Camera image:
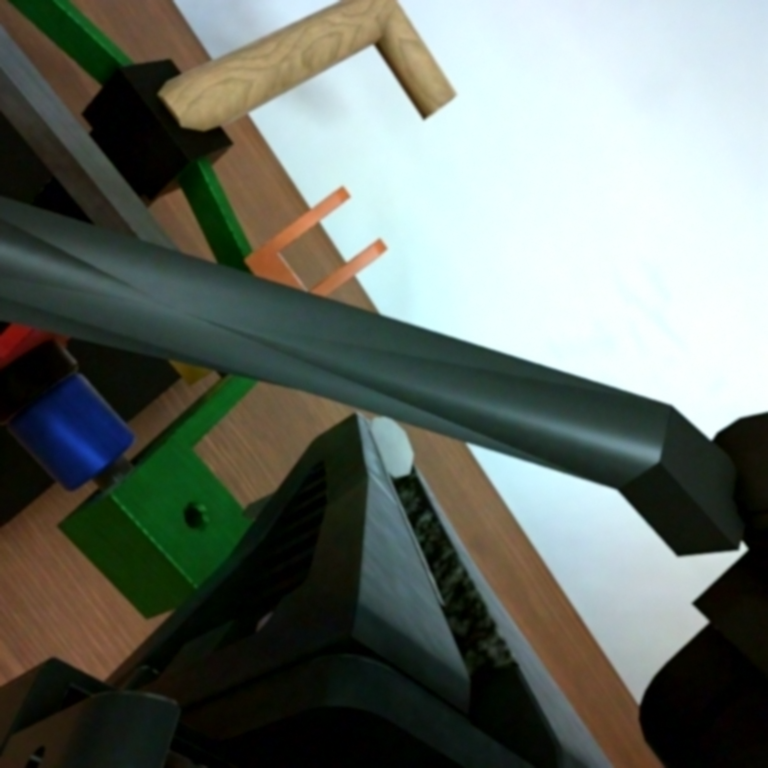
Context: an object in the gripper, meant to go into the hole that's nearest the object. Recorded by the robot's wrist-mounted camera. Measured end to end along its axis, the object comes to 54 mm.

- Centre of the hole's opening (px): (196, 516)
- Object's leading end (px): (243, 515)
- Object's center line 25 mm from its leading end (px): (305, 486)
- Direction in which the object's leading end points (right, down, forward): [-0.73, 0.40, 0.56]
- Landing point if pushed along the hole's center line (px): (225, 524)
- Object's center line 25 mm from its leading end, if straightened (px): (306, 486)
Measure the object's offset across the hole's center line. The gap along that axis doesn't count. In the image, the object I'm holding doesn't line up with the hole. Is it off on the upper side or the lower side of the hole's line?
lower
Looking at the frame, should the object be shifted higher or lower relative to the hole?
Higher
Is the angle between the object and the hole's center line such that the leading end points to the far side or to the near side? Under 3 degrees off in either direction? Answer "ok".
ok
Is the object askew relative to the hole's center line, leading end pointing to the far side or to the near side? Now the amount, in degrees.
1 degree to the far side
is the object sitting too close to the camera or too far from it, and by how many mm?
too far from the camera, 7.8 mm
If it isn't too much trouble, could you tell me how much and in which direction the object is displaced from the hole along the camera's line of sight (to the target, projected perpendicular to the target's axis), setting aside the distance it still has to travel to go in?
7.8 mm away from the camera
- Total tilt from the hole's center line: 1 degree
